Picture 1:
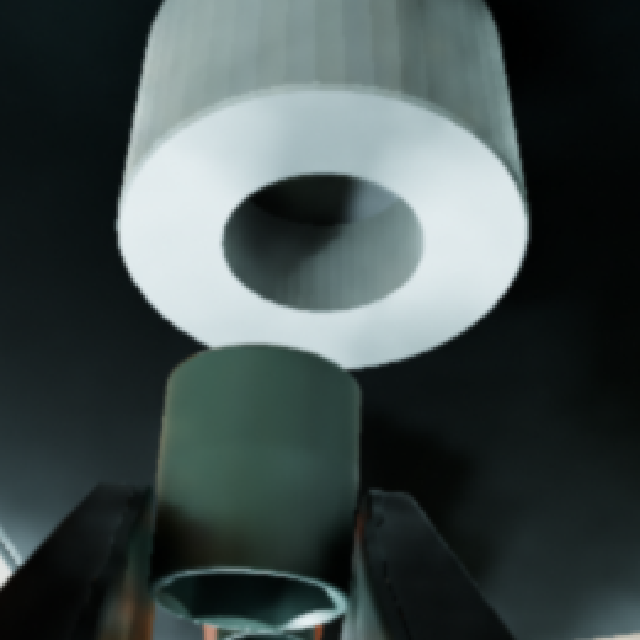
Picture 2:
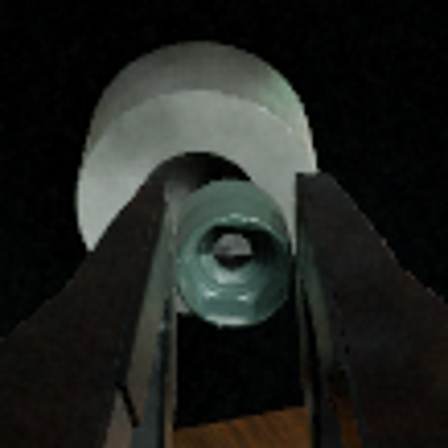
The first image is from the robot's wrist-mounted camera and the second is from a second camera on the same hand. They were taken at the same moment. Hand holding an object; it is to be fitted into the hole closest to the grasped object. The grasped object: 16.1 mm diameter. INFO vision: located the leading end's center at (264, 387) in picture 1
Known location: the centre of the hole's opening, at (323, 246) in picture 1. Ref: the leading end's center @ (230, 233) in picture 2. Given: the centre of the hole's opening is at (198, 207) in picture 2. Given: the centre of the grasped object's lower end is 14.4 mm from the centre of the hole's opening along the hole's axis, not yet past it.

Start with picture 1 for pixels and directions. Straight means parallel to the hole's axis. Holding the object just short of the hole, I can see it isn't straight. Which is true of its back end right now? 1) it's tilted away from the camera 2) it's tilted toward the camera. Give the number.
1
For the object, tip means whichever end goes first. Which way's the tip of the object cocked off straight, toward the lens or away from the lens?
Toward
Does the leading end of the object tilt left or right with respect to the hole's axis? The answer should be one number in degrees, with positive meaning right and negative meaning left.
1
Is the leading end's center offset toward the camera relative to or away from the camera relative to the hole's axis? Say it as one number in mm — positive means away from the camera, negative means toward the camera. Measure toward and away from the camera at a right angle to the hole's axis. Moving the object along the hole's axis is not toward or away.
2
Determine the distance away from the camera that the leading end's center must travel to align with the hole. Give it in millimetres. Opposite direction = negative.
-2
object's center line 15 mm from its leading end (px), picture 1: (252, 554)
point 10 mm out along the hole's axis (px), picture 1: (322, 332)
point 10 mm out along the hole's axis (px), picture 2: (198, 235)
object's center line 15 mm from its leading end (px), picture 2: (233, 264)
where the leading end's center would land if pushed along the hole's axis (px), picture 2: (229, 193)
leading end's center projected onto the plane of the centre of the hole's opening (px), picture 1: (270, 261)
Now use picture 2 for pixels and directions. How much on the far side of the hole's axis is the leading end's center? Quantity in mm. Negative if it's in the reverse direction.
-2
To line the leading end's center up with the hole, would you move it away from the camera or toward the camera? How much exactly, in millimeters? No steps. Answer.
away, 2 mm
